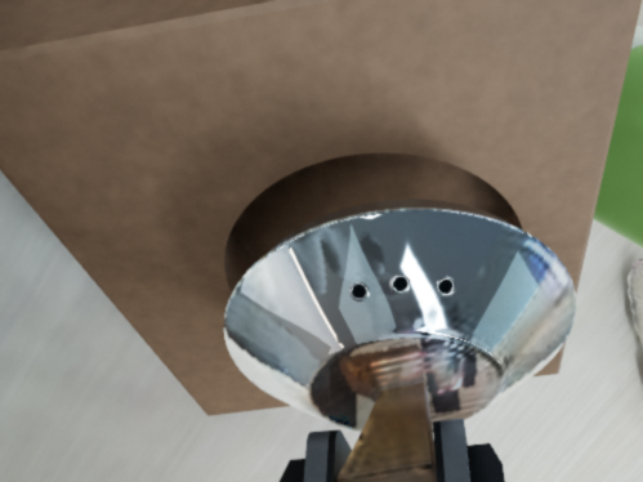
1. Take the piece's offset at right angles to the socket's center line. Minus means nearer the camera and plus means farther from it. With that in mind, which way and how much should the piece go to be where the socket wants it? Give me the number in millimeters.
+12.7 mm
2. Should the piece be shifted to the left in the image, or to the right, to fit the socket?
It should be shifted to the left.
